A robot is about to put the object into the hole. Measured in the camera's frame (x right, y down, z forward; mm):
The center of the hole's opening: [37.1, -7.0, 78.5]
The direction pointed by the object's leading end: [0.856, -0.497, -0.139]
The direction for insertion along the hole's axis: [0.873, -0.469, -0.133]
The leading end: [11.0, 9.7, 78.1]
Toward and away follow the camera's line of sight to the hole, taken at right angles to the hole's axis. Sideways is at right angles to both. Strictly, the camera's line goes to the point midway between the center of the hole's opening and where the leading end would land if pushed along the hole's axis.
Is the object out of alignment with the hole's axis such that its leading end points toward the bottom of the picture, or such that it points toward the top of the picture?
up
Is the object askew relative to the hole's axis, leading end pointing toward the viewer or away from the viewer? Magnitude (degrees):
toward, 1°
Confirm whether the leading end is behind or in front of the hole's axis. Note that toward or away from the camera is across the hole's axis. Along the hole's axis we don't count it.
in front
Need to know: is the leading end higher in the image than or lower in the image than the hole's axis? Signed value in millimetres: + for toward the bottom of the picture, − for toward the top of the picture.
3.0
